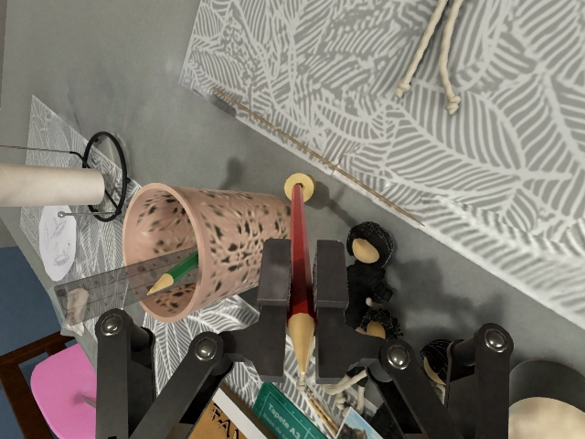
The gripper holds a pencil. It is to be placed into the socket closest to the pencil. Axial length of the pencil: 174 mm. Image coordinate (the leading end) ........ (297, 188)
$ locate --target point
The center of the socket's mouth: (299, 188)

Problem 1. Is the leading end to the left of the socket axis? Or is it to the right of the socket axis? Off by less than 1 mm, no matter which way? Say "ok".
left

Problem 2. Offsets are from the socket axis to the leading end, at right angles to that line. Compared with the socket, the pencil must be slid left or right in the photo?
Right

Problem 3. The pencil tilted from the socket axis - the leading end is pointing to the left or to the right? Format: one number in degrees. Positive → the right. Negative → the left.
2

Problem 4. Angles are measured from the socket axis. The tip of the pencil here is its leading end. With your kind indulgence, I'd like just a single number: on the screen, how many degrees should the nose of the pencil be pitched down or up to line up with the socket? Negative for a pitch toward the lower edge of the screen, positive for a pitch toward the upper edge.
-10°

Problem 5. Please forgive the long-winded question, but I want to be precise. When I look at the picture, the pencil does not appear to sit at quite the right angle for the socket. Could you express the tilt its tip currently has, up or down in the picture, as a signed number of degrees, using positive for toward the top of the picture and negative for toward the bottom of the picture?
+10°
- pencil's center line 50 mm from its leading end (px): (297, 207)

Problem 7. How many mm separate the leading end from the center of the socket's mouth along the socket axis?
Unclear from nearly end-on: about 1 to 28 mm. A side view would help.
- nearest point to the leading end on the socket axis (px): (300, 189)
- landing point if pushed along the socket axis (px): (296, 187)
